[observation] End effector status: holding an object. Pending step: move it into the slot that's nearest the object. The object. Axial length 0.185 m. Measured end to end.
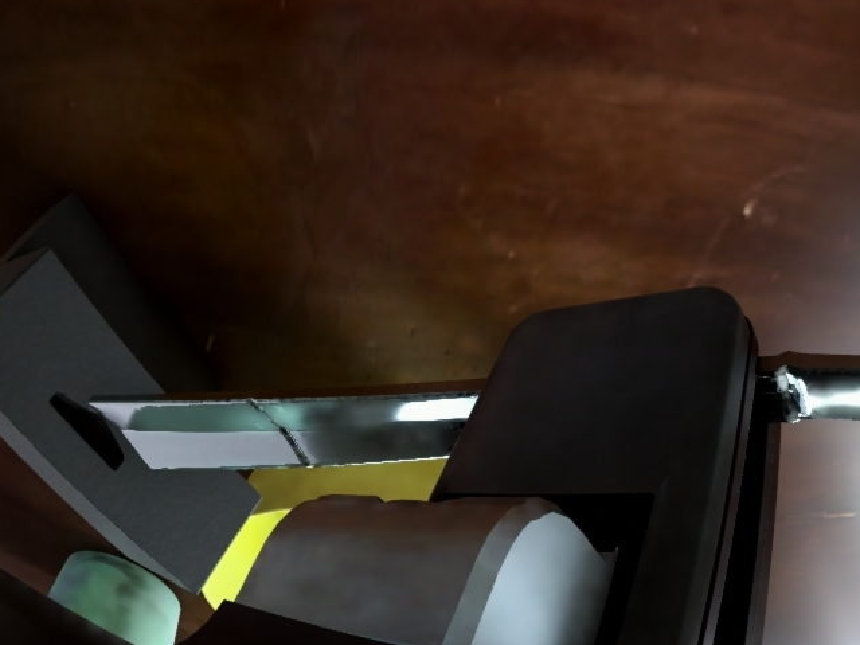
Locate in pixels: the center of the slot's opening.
(91, 426)
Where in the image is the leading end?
(121, 430)
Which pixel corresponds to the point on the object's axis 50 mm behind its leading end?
(283, 428)
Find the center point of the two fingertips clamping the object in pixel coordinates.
(653, 367)
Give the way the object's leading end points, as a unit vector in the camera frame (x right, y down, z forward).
[-0.86, 0.15, 0.48]
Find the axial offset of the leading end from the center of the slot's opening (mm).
24 mm
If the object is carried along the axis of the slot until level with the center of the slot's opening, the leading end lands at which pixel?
(78, 419)
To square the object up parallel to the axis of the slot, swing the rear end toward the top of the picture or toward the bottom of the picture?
Down
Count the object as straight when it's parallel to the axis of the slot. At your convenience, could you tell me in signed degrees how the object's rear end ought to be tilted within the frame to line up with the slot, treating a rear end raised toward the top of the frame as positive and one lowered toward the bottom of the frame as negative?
-6°
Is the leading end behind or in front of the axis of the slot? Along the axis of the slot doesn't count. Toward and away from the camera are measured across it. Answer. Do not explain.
In front
